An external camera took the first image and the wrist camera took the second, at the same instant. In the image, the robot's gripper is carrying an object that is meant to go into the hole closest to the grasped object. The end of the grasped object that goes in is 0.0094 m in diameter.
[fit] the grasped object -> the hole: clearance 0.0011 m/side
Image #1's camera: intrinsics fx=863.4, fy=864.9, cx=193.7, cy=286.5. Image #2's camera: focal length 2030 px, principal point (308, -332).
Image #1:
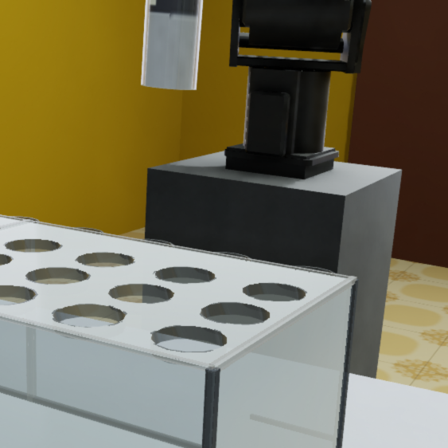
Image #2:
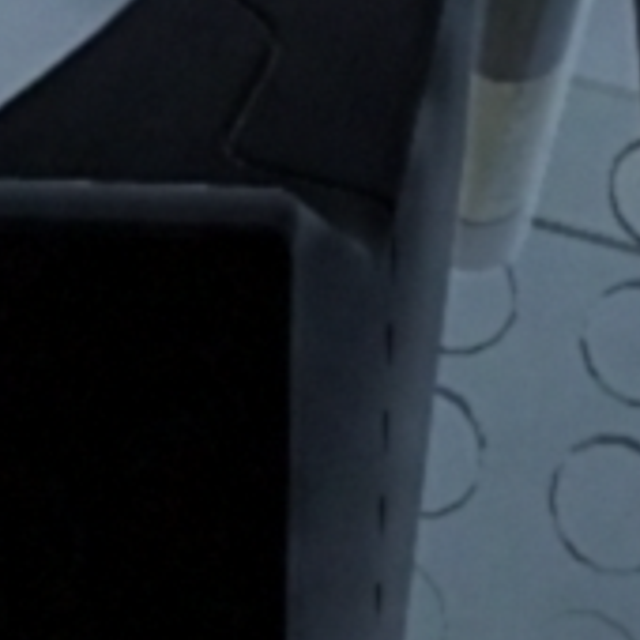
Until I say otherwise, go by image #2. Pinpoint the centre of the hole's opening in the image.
(456, 289)
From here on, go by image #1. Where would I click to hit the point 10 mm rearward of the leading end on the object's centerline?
(172, 25)
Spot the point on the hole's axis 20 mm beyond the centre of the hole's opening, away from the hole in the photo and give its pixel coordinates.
(145, 182)
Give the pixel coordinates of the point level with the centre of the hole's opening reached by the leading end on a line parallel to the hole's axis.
(159, 288)
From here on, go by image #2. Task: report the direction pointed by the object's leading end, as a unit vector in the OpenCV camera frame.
[0.00, 0.55, 0.84]
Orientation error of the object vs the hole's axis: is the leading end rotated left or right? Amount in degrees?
right, 1°
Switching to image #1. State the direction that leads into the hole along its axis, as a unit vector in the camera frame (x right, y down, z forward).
[-0.06, 0.96, 0.29]
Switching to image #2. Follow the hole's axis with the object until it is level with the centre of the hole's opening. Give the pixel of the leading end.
(438, 337)
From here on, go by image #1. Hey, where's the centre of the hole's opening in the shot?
(141, 293)
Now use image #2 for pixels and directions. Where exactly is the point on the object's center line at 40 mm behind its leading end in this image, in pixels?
(508, 29)
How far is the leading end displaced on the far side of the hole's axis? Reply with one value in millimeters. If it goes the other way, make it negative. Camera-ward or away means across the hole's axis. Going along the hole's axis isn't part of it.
-5.0
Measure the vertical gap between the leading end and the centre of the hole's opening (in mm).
35.9 mm
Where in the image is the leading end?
(470, 222)
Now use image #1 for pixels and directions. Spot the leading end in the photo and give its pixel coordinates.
(168, 87)
